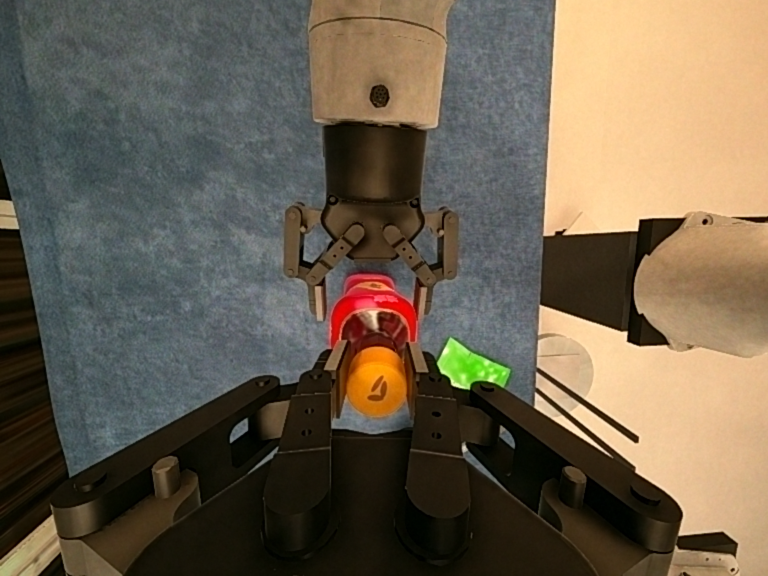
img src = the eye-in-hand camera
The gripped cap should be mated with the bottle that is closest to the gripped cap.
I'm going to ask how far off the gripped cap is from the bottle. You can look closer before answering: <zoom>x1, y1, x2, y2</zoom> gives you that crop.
<zoom>340, 330, 440, 430</zoom>
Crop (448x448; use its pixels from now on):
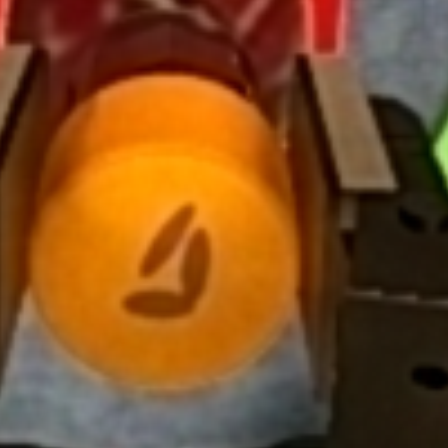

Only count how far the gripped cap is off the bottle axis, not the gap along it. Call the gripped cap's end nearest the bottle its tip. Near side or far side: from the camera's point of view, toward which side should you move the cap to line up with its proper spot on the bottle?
Near side

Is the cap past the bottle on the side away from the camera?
Yes

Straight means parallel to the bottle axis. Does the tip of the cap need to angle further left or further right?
Further left
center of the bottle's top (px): [170, 155]
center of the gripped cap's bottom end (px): [166, 191]
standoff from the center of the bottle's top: 4.6 mm
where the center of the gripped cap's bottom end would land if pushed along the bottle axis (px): [164, 175]
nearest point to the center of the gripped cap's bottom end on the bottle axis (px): [172, 170]
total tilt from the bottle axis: 5°
